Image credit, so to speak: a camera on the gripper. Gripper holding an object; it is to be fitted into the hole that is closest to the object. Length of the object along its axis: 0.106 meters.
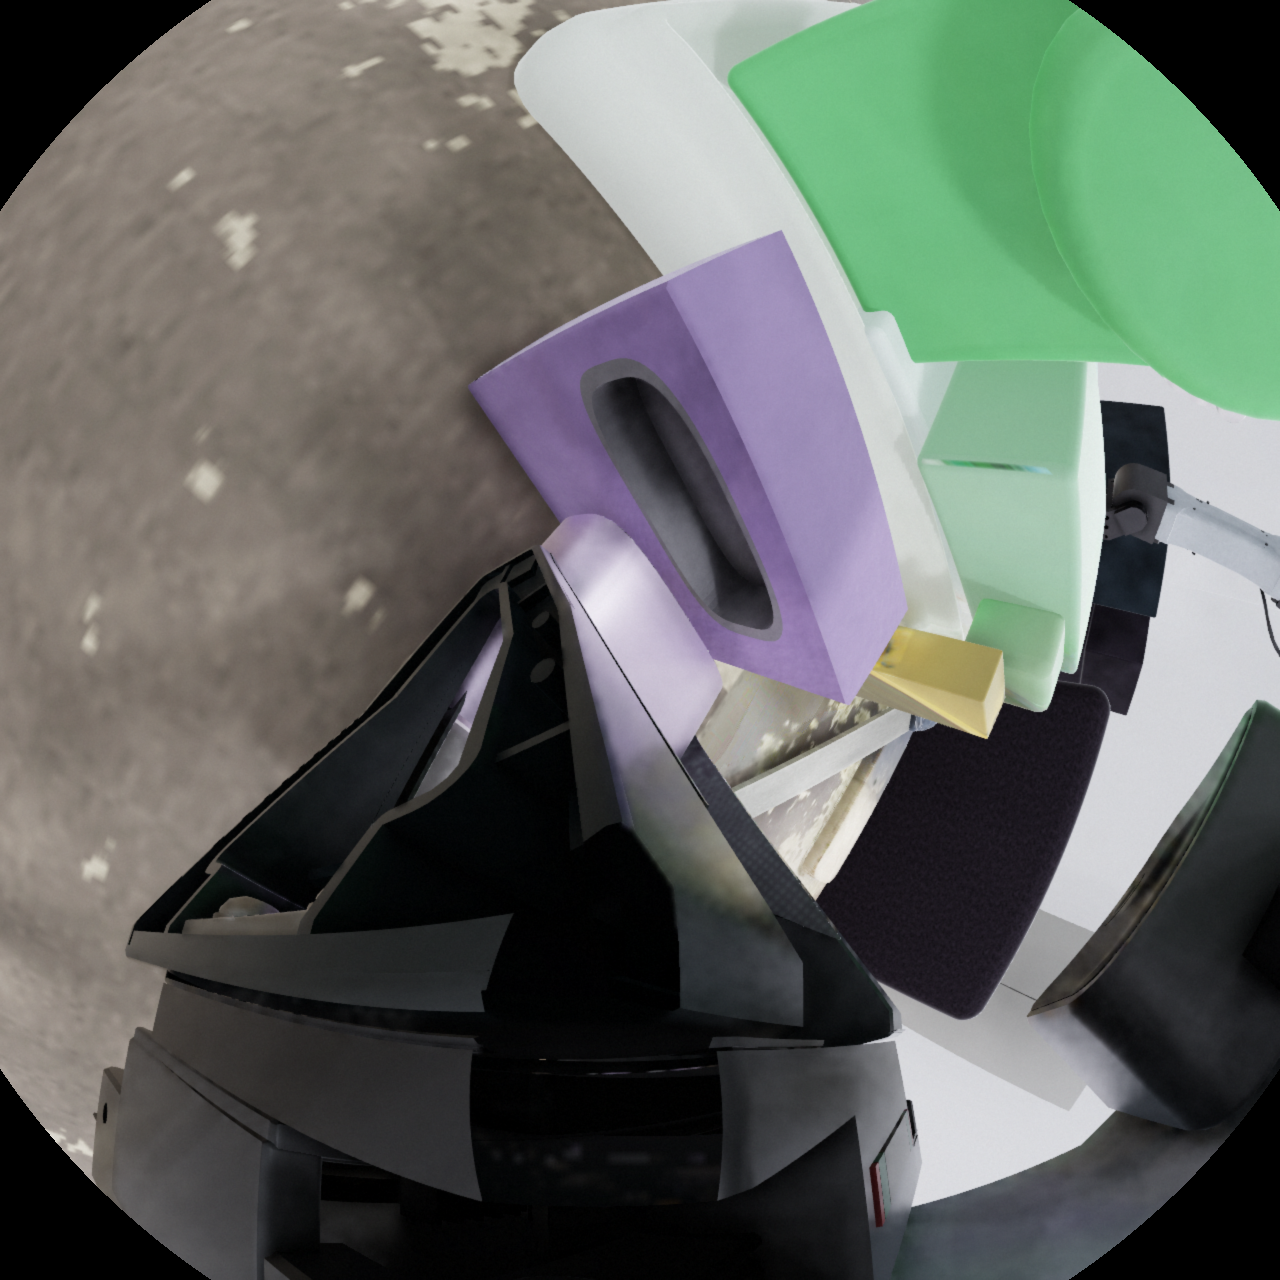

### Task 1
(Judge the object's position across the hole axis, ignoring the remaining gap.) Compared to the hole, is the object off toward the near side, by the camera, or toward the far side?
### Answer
Toward the far side, 21.7 mm.
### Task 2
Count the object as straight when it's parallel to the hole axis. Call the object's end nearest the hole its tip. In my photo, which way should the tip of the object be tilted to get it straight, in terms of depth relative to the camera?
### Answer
Toward the camera
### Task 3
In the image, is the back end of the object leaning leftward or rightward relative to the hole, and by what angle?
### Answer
Rightward, 7°
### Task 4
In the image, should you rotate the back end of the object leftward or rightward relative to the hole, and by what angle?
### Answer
Leftward, 7°
